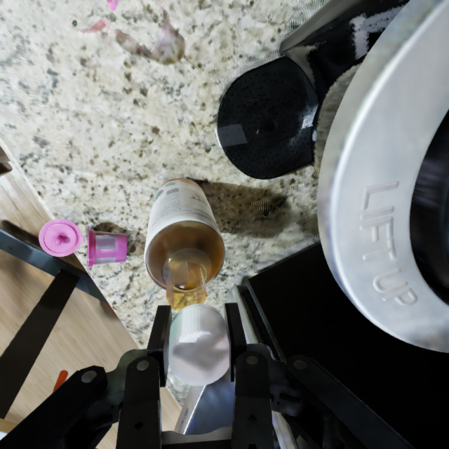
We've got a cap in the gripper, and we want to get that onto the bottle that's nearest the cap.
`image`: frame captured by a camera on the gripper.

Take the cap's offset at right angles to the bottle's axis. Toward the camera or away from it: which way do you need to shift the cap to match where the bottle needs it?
Toward
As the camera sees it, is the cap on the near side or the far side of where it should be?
the far side
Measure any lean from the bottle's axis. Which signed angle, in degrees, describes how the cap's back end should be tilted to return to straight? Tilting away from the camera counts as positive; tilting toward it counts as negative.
+6.6°
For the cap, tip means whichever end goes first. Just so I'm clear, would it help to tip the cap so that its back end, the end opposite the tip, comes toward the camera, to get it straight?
No
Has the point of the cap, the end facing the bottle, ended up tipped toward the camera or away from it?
Away from it
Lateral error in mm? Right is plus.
4 mm
